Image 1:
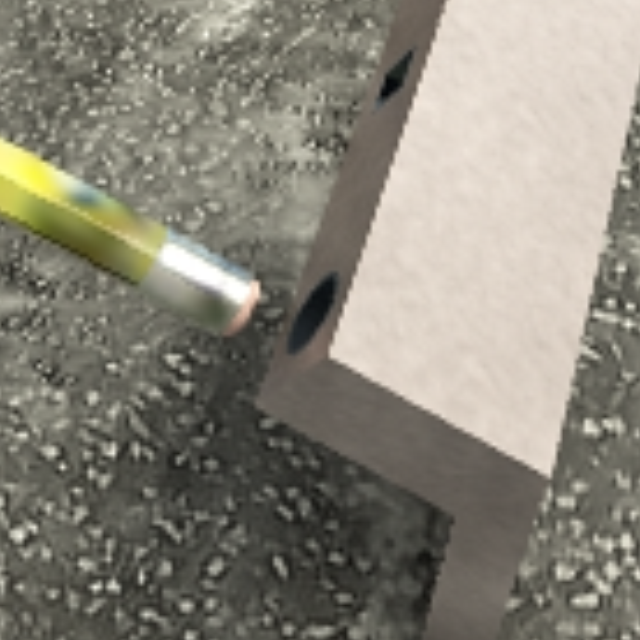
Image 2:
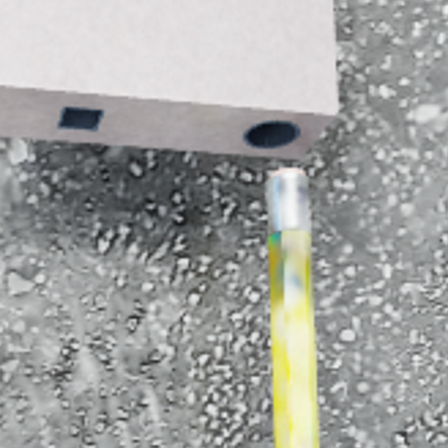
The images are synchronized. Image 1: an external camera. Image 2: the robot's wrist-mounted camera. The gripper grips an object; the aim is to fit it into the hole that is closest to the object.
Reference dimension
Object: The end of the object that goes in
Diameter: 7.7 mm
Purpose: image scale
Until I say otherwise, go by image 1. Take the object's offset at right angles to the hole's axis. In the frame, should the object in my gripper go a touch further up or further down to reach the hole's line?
up
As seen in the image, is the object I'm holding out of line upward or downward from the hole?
downward
